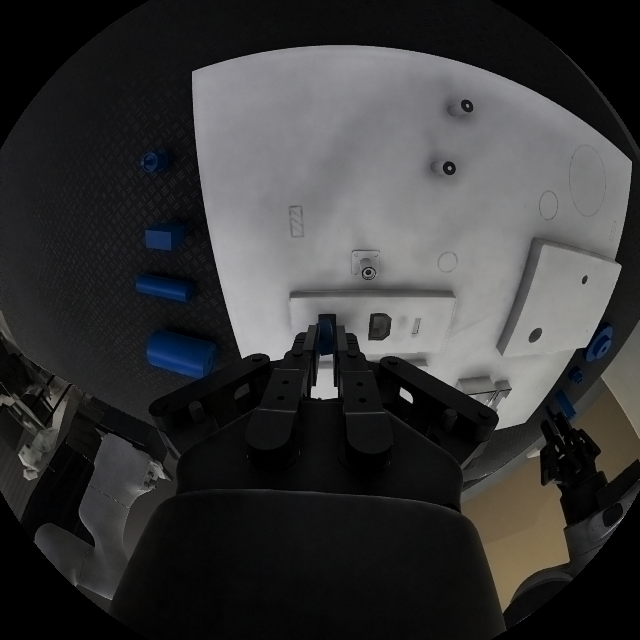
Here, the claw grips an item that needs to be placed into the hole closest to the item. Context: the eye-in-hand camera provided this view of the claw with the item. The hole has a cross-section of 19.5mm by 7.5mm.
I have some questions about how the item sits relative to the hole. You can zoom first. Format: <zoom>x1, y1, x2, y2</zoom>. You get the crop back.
<zoom>280, 300, 380, 400</zoom>
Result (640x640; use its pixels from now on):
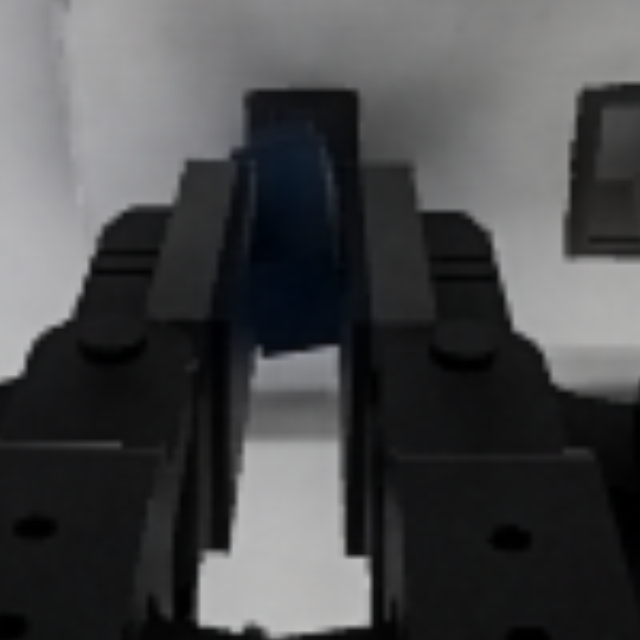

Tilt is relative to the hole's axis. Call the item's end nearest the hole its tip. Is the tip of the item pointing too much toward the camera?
No

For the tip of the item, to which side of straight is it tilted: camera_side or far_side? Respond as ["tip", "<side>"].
["tip", "far_side"]

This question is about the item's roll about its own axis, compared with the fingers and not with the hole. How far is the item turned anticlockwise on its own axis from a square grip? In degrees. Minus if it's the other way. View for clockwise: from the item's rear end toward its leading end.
+13.2

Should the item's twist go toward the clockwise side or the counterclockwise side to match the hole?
clockwise
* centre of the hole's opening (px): (304,182)
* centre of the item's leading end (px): (299,200)
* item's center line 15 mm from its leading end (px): (297,257)
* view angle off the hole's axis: 36.5 deg
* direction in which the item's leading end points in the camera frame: [0.04, -0.33, 0.94]
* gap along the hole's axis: 3.2 mm
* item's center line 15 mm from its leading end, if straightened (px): (296,290)
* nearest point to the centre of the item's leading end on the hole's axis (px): (303,200)
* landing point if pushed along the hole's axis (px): (300,182)
